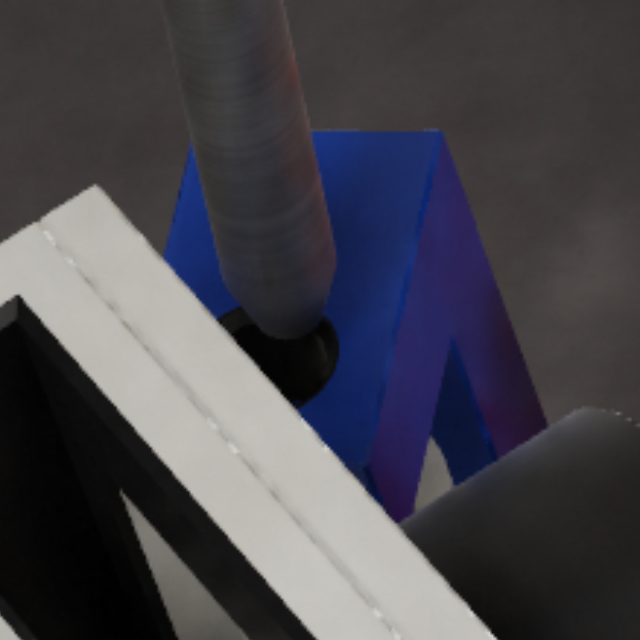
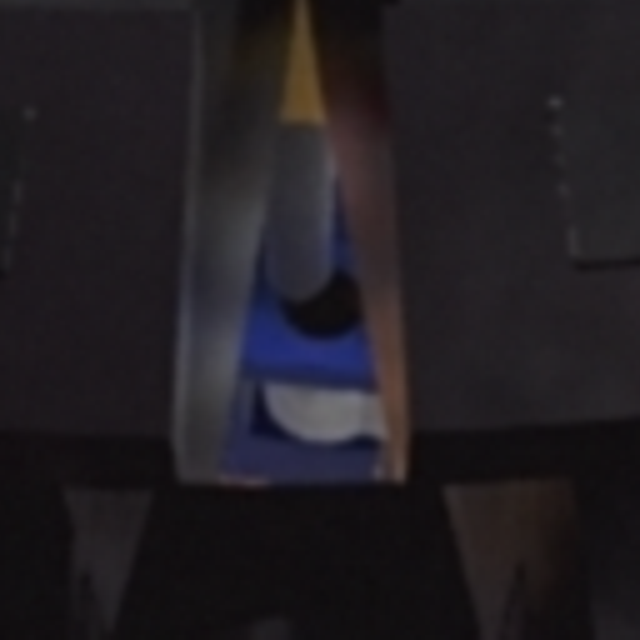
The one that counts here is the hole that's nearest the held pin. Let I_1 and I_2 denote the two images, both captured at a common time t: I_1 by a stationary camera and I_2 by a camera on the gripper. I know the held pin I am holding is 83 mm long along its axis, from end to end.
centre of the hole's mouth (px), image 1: [263, 361]
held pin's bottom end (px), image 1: [290, 315]
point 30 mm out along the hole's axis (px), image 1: [142, 42]
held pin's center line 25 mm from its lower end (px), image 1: [232, 52]
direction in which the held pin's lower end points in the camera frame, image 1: [0.07, 0.58, 0.81]
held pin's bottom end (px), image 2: [298, 287]
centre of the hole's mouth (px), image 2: [323, 303]
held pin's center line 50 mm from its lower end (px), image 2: [294, 62]
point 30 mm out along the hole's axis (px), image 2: [319, 212]
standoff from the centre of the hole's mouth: 0.9 mm
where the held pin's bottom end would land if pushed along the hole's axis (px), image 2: [298, 289]
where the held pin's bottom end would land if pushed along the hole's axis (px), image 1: [293, 324]

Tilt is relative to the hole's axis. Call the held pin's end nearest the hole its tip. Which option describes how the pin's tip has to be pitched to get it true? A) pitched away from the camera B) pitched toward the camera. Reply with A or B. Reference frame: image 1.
B

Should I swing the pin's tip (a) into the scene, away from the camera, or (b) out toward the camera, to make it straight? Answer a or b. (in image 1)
b

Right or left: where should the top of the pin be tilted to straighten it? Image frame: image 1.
left

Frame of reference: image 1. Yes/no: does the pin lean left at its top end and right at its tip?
no

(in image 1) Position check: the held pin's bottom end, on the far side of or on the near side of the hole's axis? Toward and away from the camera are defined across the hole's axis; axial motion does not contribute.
far side

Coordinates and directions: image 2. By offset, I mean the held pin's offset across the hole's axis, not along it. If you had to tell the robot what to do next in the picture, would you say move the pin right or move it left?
I'd say move it right.

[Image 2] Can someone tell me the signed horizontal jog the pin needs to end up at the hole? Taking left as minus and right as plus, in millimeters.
+2.5 mm
